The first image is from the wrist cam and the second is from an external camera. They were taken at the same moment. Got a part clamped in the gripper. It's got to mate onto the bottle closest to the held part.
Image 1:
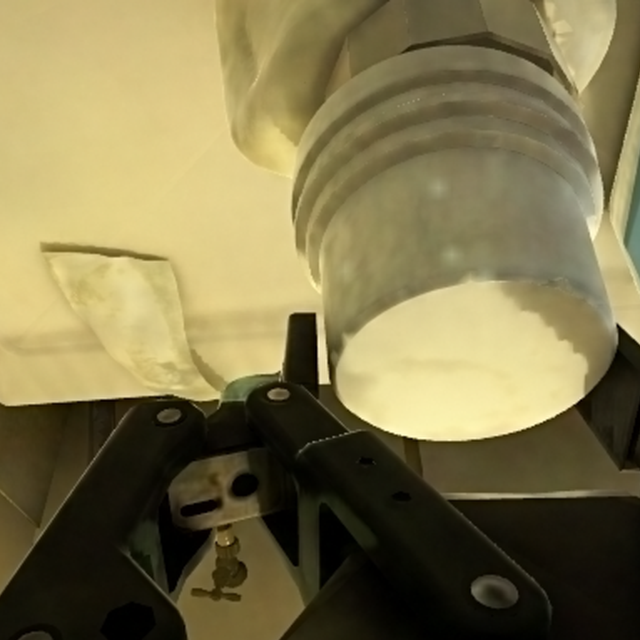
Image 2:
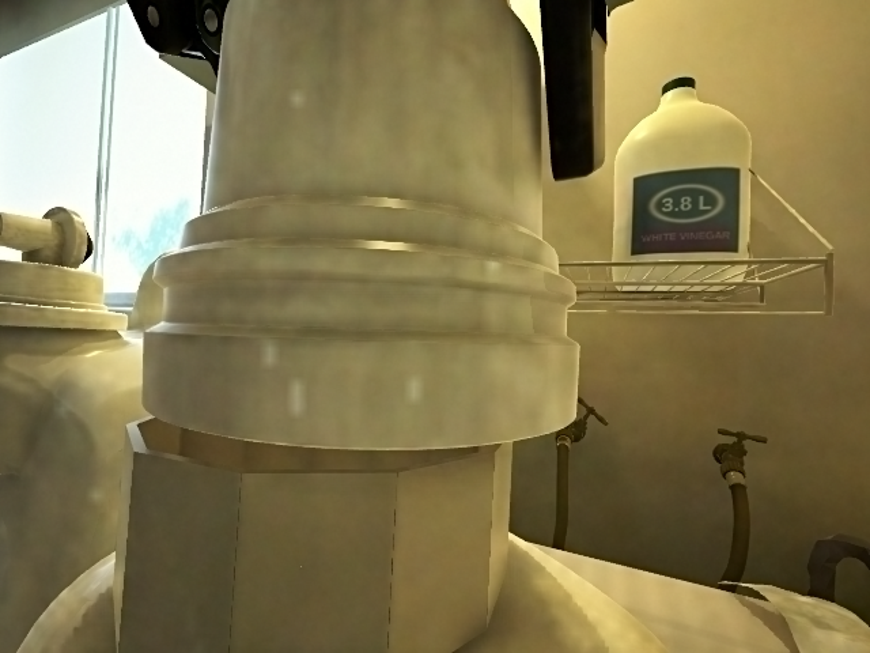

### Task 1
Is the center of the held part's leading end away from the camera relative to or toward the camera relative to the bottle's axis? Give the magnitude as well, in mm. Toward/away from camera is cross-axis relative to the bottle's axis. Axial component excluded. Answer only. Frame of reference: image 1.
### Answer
Away, 3 mm

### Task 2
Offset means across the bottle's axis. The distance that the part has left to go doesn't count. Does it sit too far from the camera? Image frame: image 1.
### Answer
Yes.

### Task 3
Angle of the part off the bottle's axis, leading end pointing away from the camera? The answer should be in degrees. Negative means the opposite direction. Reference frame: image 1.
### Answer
0

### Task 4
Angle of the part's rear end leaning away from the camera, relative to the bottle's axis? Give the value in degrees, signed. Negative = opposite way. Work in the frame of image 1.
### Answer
0

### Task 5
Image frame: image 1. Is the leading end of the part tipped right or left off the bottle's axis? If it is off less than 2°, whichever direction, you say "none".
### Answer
none

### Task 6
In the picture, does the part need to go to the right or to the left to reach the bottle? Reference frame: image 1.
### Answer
It needs to go to the right.

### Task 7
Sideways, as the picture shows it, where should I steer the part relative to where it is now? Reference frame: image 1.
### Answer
Further right
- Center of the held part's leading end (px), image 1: (435, 178)
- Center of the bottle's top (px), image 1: (452, 156)
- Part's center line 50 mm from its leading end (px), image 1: (461, 324)
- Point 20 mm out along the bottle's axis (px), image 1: (464, 207)
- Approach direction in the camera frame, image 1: [-0.02, -0.80, 0.60]
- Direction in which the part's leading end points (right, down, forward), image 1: [-0.01, -0.80, 0.60]
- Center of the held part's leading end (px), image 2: (372, 400)
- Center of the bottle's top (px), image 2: (339, 416)
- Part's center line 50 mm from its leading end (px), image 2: (386, 146)
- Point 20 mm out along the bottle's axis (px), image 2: (344, 311)
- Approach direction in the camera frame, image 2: [-0.04, 1.00, -0.04]
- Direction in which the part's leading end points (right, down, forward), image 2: [-0.05, 1.00, -0.03]
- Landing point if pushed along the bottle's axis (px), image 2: (371, 415)
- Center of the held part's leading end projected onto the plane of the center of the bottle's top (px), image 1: (434, 170)
